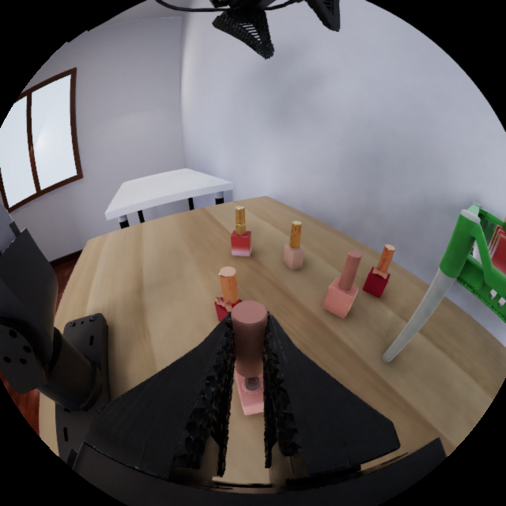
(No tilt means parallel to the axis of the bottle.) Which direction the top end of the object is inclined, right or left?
It is inclined to the right.
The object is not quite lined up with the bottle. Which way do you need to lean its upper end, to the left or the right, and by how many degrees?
To the left, 2°
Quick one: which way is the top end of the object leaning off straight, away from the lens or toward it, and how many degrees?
Away from the lens, 6°
